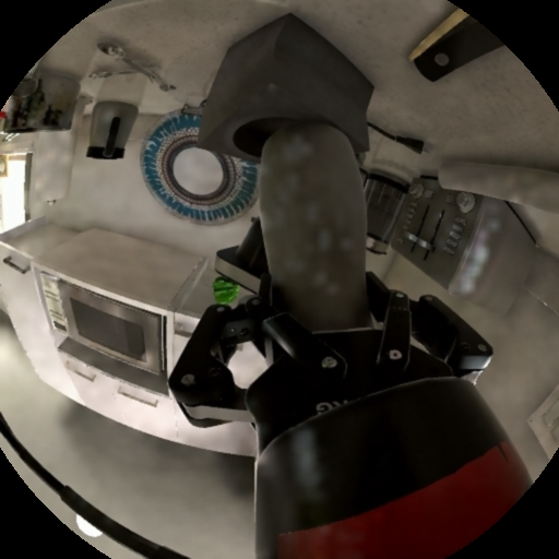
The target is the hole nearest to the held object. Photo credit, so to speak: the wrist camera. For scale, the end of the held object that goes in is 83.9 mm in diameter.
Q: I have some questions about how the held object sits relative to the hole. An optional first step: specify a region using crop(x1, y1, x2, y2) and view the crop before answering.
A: crop(160, 100, 450, 390)
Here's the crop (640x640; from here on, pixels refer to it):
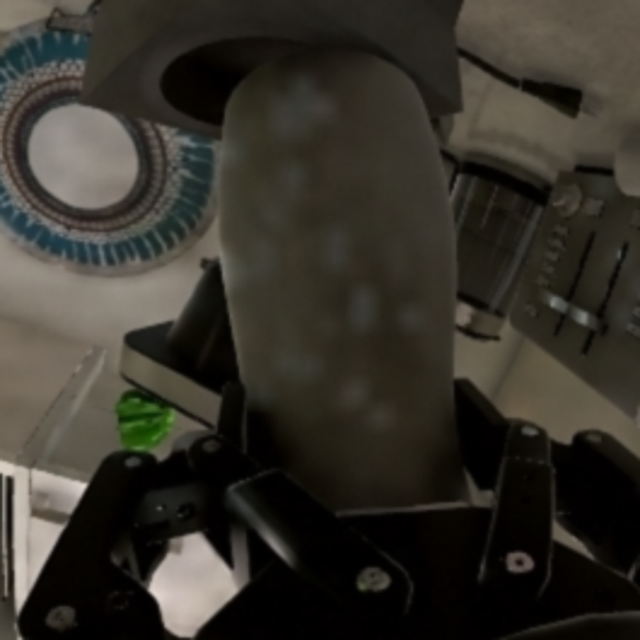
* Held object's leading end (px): (323, 113)
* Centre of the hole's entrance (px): (262, 92)
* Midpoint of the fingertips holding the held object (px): (345, 397)
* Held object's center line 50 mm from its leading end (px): (335, 217)
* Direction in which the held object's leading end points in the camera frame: [-0.03, -0.99, 0.13]
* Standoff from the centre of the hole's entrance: 11 mm
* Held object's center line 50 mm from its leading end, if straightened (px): (321, 228)
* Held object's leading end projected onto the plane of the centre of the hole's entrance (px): (324, 91)

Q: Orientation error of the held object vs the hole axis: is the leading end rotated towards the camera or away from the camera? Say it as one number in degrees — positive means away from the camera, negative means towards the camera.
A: 14

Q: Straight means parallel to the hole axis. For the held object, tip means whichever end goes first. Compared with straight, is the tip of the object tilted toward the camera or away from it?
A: The tip is tilted 14° away from the camera.

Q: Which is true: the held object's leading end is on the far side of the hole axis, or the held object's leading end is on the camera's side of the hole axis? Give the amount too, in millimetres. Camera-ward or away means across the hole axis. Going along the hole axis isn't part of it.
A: Can't tell exactly from this view: somewhere between 11 mm to the camera's side and 1 mm to the camera's side. A closer look or another angle would help.

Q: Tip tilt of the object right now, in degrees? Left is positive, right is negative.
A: +5°

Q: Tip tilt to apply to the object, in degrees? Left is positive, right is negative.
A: -5°
